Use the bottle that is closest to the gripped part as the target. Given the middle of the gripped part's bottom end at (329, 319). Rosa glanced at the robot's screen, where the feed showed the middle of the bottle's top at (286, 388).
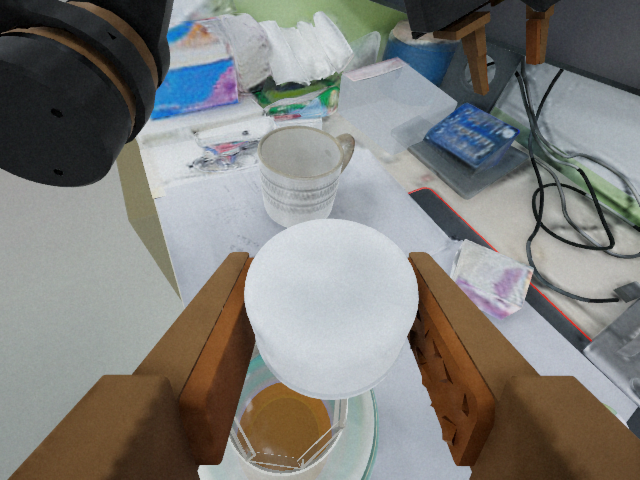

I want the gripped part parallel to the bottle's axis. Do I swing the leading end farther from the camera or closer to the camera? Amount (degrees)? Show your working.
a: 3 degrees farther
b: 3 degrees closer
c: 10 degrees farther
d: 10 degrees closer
If it were straight, the gripped part would be seen about 23° from end-on
It's seen about 26° from end-on
Its upper end leans 26 - 23 = 3° farther from the camera, so its leading end points closer to the camera
Final answer: a

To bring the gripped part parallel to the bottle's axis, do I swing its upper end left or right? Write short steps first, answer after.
Leading end at (329, 319)
10 mm back along its center line: (330, 294)
If it were straight, that would be at (336, 298)
The difference has a component of 7.1 px left
At about 5.52 px/mm, that's 7.1 / 5.52 = 1.3 mm
Its upper end leans asin(1.3 / 10) = 7° that way, so its leading end points right
Final answer: Right

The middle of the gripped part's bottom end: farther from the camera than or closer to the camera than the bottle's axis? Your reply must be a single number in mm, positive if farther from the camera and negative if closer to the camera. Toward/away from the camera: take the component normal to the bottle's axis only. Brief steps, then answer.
Leading end at (329, 319), bottle at (286, 388)
Gap along the axis ≈ 4.1 mm
Pushed straight on, it lands at (326, 326)
Its miss has a component of 71.2 px farther from the camera
Scale that way ≈ 5.04 px/mm
Offset = 71.2 / 5.04 = 14.1 mm
Final answer: 14.1

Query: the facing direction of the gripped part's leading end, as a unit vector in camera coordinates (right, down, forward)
[0.01, 0.66, 0.75]

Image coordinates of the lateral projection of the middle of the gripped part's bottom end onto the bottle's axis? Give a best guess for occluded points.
(286, 384)
